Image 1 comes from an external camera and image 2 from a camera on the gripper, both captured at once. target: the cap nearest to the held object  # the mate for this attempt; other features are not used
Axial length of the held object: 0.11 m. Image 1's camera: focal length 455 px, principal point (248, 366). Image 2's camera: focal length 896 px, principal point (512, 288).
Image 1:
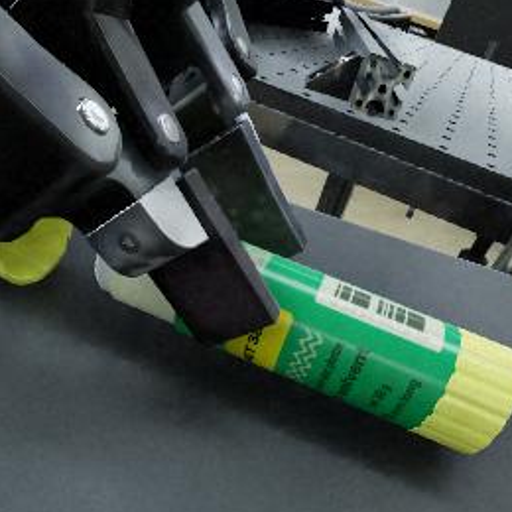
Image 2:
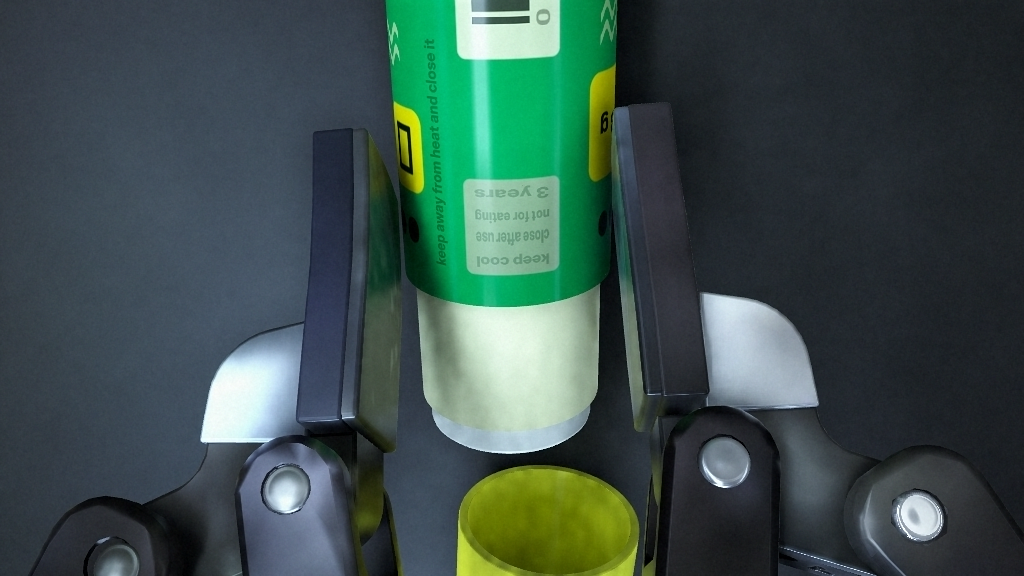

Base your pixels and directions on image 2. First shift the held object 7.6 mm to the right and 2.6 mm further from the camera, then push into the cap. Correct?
No. Tilt the held object's tail end 5° to the right, pivoting on its leading end. Then make that move, and slide it straight in.
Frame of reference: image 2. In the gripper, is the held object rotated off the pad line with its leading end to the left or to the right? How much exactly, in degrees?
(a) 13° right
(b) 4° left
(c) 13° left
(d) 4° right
b
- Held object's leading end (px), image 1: (118, 249)
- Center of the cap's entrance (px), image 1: (36, 235)
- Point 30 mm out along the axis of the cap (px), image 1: (126, 278)
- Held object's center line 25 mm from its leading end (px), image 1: (198, 282)
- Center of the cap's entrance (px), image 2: (549, 517)
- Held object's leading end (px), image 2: (511, 410)
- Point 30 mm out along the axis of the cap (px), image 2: (563, 362)
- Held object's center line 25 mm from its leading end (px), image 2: (507, 264)
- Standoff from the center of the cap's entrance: 21.9 mm
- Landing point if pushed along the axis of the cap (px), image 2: (503, 522)
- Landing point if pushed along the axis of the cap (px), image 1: (55, 218)
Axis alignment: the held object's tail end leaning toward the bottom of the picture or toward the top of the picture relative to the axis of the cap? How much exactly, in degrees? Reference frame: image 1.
3° up
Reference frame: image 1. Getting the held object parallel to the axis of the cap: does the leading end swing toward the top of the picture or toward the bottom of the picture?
Up
